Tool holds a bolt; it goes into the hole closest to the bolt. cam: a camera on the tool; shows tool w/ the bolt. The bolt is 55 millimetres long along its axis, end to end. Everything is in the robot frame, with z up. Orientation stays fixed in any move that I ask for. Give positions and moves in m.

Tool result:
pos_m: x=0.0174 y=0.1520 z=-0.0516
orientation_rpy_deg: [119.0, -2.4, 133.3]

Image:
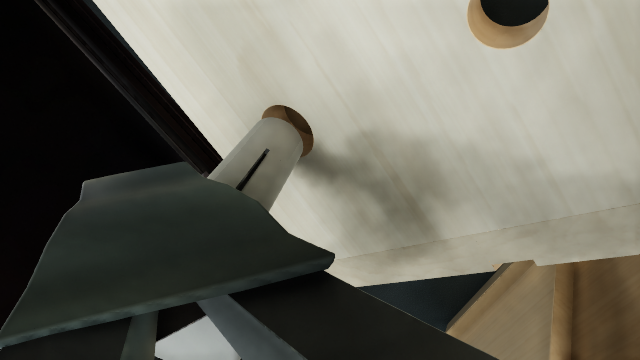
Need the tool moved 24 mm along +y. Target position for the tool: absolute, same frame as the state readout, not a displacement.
x=0.0174 y=0.1760 z=-0.0516

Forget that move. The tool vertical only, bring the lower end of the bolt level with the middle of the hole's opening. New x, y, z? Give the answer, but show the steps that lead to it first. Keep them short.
Now at x=0.0174 y=0.1520 z=-0.0516
Move by x=0.0000 y=0.0000 z=-0.0024
x: 0.0174 + 0.0000 = 0.0174
y: 0.1520 + 0.0000 = 0.1520
z: -0.0516 - 0.0024 = -0.0540
Final answer: x=0.0174 y=0.1520 z=-0.0540

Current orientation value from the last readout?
[119.0, -2.4, 133.3]
